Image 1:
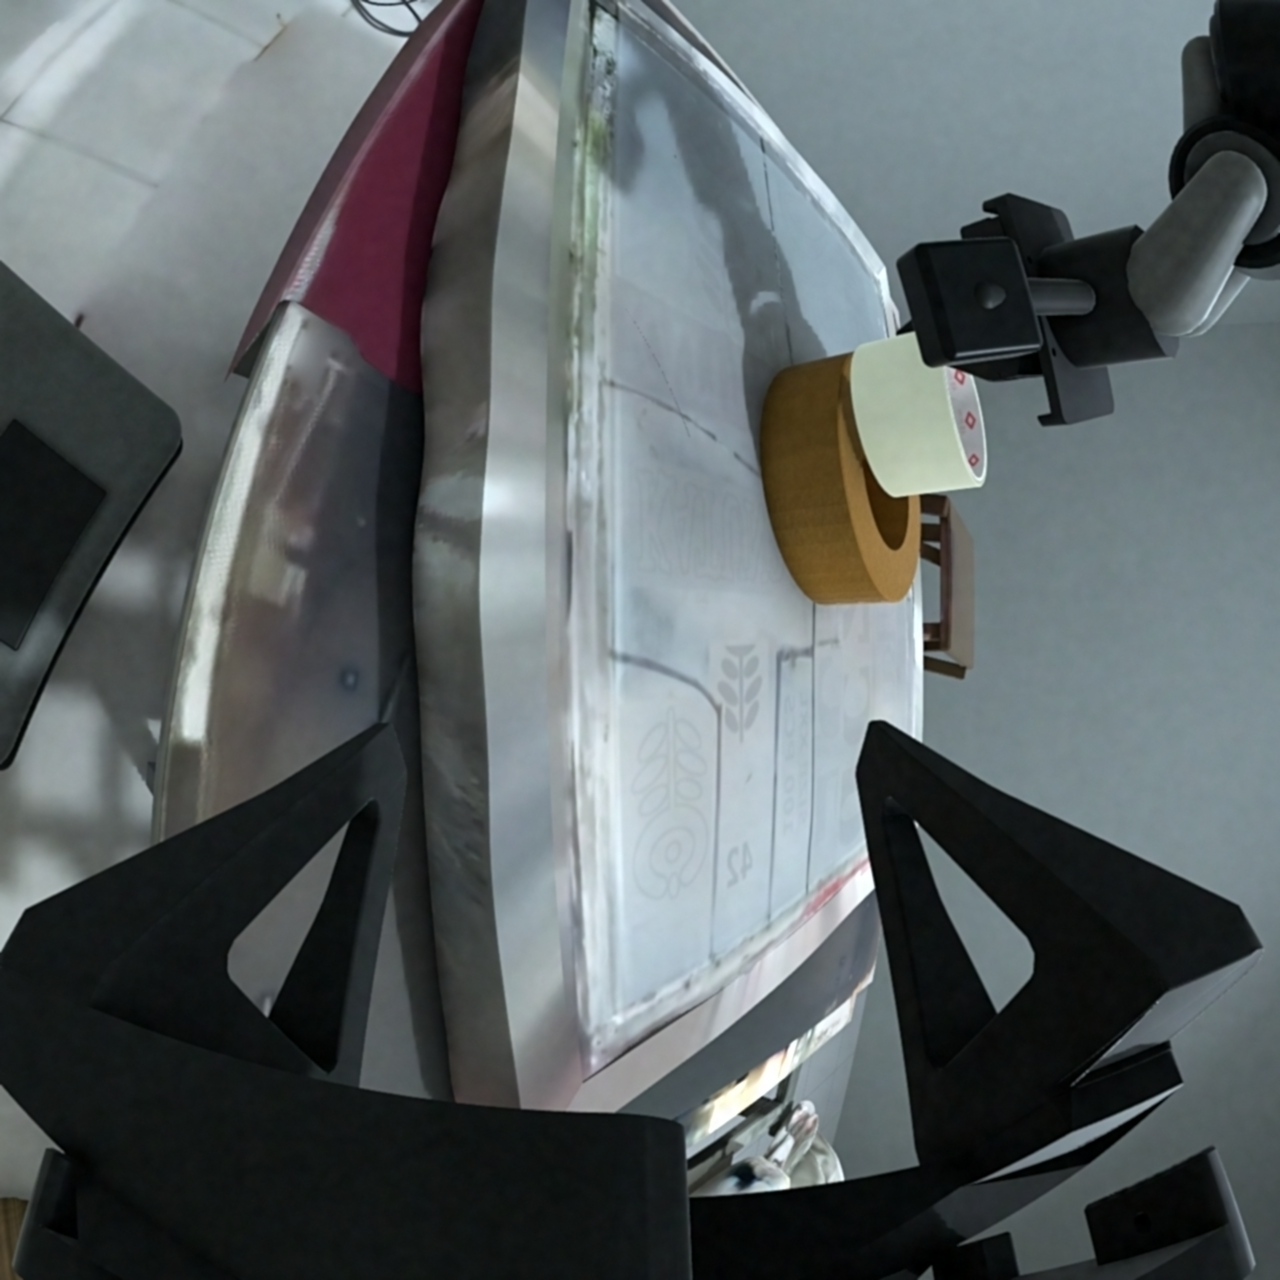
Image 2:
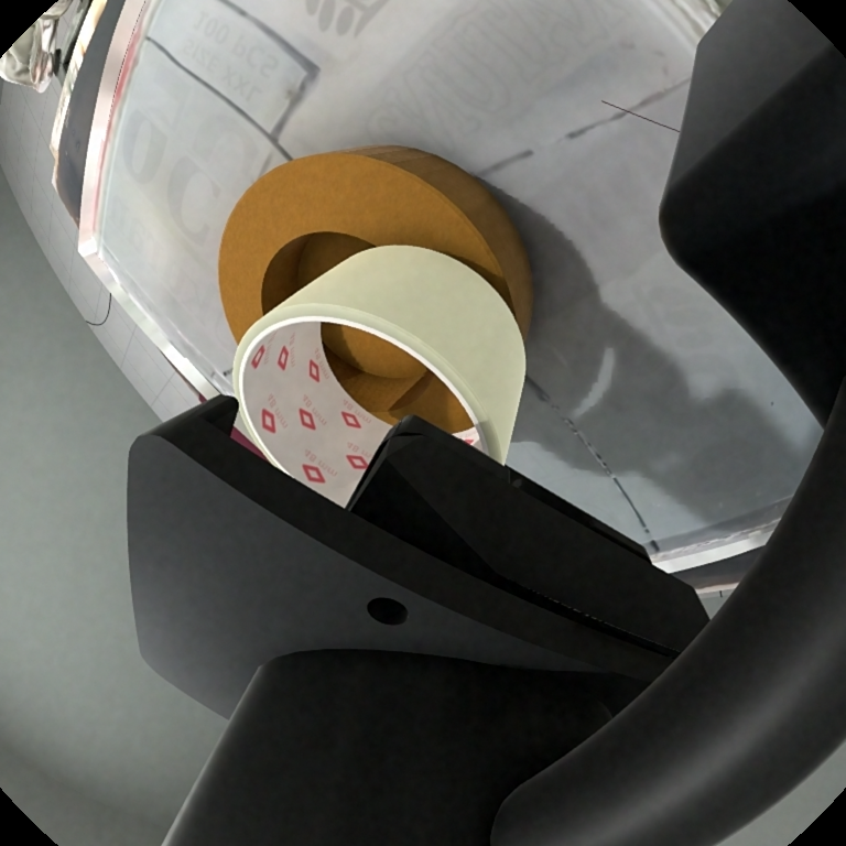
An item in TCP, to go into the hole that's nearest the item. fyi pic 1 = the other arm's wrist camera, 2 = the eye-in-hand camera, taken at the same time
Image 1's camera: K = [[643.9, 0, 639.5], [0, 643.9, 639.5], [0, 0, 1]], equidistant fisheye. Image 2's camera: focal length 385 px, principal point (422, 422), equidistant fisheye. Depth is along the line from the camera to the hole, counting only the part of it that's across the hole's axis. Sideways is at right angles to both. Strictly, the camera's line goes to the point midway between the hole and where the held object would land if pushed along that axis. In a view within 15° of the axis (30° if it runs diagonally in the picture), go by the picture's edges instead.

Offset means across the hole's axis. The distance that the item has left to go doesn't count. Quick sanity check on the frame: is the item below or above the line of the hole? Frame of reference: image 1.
Above
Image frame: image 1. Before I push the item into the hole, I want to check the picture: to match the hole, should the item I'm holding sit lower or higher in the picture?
lower
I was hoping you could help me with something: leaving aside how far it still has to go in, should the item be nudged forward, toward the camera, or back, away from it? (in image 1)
back
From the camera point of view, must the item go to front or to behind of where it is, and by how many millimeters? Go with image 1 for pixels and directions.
To behind, 15 mm
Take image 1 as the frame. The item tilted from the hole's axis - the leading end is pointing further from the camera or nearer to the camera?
further
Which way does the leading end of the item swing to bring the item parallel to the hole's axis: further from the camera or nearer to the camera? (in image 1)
nearer
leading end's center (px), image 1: (882, 420)
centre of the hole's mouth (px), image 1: (887, 475)
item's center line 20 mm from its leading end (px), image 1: (916, 413)
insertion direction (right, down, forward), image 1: [-0.77, 0.02, 0.64]
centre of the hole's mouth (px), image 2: (340, 331)
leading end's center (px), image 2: (409, 356)
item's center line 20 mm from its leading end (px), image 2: (388, 387)
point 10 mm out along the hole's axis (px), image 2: (327, 343)
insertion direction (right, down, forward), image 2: [0.36, -0.65, 0.67]
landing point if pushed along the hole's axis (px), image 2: (417, 346)
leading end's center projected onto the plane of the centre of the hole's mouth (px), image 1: (869, 422)
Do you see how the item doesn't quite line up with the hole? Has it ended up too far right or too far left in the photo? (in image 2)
It's ended up too far right.
